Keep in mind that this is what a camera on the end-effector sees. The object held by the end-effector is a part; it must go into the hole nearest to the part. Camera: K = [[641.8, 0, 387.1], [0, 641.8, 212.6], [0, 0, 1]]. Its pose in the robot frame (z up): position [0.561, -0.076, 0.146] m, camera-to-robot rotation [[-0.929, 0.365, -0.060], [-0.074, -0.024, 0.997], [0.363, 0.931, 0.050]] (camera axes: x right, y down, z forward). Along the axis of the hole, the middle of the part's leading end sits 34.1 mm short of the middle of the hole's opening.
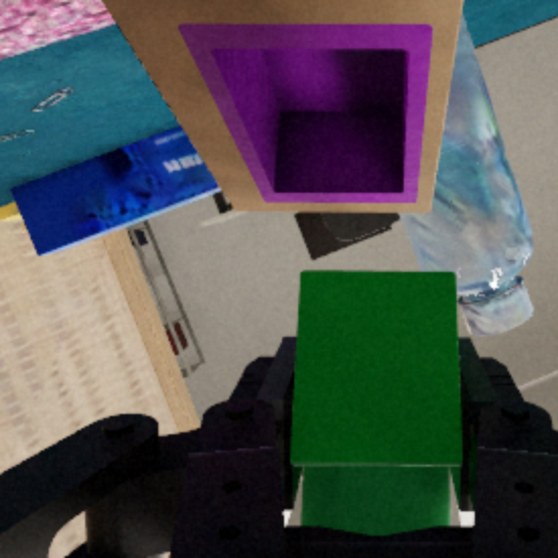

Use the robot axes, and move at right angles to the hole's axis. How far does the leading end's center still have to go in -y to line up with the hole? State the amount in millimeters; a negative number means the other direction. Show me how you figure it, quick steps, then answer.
Move right ≈ -12.9 mm, along [-0.92, -0.02, 0.39]
Move away from the camera ≈ -21.3 mm, along [0.13, 0.93, 0.36]
y: -12.9 × -0.02 + -21.3 × 0.93 = -19.6 mm
Answer: 19.6

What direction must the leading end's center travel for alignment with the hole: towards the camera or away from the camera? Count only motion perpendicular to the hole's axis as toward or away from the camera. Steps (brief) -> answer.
Leading end at (377, 305), hole at (327, 136)
Gap along the axis ≈ 34.1 mm
Pushed straight in, it lands at (379, 176)
Its miss has a component of 38.2 px away from the camera
Scale that way ≈ 1.79 px/mm
Offset = 38.2 / 1.79 = 21.3 mm
Answer: towards

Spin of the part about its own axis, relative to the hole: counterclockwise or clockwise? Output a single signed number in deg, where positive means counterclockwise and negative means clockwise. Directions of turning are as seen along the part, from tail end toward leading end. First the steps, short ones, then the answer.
Across its leading end, its midline runs from (313, 305) to (441, 306)
Matched to the hole, that would run from (313, 305) to (441, 305)
So it's rolled about 2° clockwise
Answer: -2

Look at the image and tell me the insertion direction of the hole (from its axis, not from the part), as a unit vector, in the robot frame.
[-0.37, 0.38, -0.85]

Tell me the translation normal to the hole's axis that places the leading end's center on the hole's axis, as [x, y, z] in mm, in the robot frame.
[9.1, -19.5, -12.7]

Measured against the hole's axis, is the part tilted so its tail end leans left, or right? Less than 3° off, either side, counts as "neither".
neither

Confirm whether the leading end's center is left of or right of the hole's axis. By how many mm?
12.9 mm right

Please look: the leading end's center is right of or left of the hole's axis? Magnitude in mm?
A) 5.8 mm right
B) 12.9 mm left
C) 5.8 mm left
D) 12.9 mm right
D

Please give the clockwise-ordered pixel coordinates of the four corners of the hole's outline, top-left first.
(209, 48), (409, 49), (403, 193), (273, 192)

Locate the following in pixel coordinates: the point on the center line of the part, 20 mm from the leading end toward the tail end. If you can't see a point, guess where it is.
(376, 391)

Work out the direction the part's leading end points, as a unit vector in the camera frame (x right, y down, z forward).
[0.00, -0.93, 0.36]
